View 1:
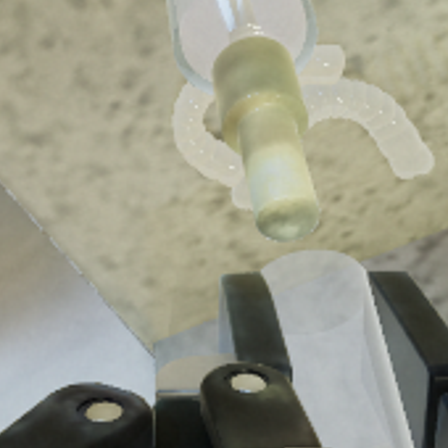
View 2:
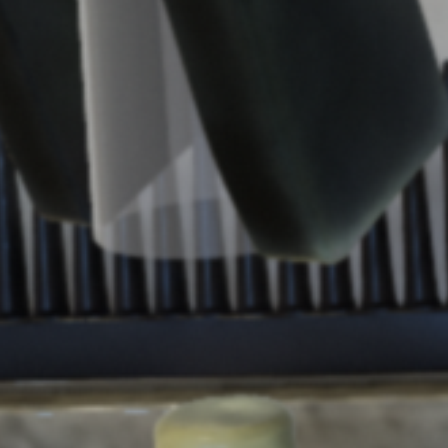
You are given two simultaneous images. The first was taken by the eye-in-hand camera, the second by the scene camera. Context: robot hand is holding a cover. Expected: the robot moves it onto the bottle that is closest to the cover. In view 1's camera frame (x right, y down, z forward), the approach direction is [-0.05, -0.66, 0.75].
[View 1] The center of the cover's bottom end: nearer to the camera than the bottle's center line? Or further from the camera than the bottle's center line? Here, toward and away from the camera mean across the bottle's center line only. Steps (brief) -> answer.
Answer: View 1: leading end at [308, 293], bottle at [288, 221]
View 2: leading end at [218, 226], bottle at [223, 412]
Let g be the gap along the axis, d the offset away from view 1's camera, and s the offset to the right in view 1
s ≈ 0.4 mm
In view 1 it looks 12.9 mm out along the axis: 0.71 g + 0.71 d = 12.9
In view 2 it looks 15.8 mm out along the axis: 0.95 g + 0.27 d + 0.13 s = 15.8
Solving: g = 15.9 mm, d = 2.2 mm
=> Further

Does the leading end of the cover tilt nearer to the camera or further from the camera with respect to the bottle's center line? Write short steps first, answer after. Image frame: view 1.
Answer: If it were straight, the cover would be seen about 49° from end-on
It's seen about 46° from end-on
Its back end leans 49 - 46 = 3° nearer to the camera, so its leading end points further from the camera
=> Further

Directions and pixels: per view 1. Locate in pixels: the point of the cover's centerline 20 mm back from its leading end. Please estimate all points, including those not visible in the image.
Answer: [328, 384]

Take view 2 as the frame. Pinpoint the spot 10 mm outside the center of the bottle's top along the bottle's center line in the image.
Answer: [215, 299]

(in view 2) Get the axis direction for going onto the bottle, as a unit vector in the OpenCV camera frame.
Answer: [0.06, 1.00, 0.08]

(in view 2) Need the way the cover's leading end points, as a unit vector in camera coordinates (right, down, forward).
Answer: [0.07, 0.99, 0.13]

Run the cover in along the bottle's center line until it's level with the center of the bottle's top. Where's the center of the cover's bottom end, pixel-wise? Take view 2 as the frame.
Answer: [230, 403]

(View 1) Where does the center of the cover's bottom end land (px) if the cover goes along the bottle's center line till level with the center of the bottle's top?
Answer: [293, 230]
